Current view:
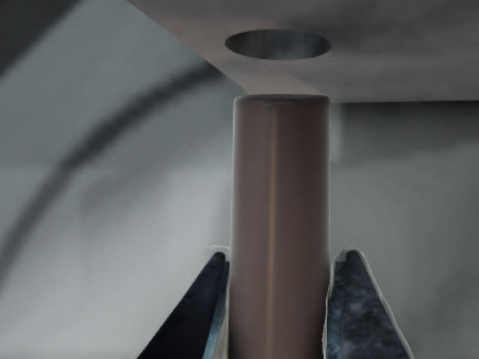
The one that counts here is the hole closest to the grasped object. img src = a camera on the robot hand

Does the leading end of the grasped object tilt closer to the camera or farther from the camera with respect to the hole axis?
Closer
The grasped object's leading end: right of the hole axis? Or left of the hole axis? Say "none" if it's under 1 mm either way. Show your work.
Leading end at (282, 96), hole at (278, 46)
Gap along the axis ≈ 6.8 mm
Pushed straight in, it lands at (283, 42)
Its miss has a component of 4.8 px right
Scale that way ≈ 7.73 px/mm
Offset = 4.8 / 7.73 = 0.6 mm
Final answer: none
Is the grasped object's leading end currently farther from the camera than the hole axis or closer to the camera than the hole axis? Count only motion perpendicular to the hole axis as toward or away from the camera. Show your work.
Leading end at (282, 96), hole at (278, 46)
Gap along the axis ≈ 6.8 mm
Pushed straight in, it lands at (283, 42)
Its miss has a component of 3.7 px closer to the camera
Scale that way ≈ 1.7 px/mm
Offset = 3.7 / 1.7 = 2.2 mm
Final answer: Closer
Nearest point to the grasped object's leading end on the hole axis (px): (277, 98)
